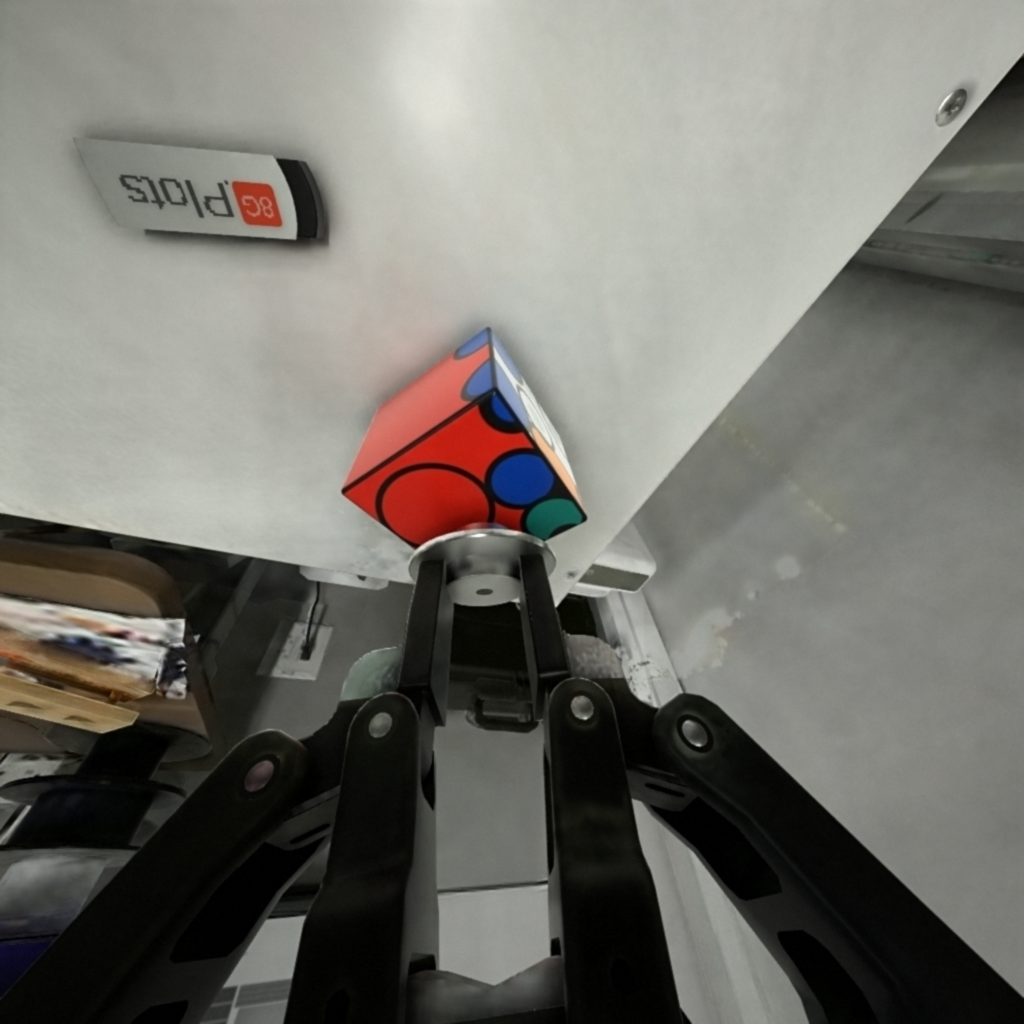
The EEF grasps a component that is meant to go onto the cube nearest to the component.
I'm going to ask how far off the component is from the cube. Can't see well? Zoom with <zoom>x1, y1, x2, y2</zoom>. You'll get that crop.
<zoom>220, 240, 690, 710</zoom>
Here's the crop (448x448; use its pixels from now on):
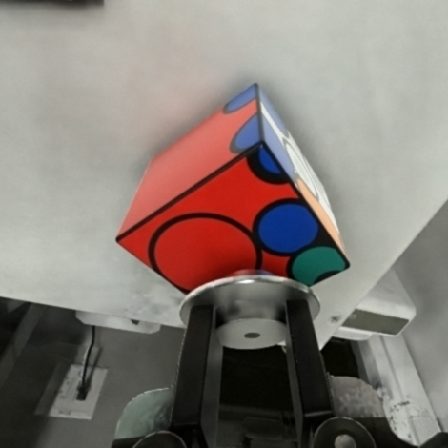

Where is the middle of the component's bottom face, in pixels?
(250, 284)

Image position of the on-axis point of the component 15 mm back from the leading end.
(251, 326)

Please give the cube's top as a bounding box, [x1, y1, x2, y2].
[112, 140, 352, 328]

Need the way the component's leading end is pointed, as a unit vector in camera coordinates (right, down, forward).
[-0.08, -0.83, 0.56]

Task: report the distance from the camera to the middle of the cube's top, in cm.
11.3 cm

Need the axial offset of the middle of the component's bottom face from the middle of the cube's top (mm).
5.2 mm

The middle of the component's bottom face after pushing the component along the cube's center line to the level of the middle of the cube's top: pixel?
(250, 273)

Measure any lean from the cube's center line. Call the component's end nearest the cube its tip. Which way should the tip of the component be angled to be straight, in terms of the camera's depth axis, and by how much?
Away from the camera, 14°

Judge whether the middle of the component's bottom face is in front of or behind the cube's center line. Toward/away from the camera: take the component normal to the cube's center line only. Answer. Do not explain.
behind

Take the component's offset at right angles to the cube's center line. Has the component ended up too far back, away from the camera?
Yes

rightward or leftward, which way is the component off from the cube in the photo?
rightward

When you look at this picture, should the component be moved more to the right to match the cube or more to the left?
left

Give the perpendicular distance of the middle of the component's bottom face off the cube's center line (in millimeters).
8.7 mm
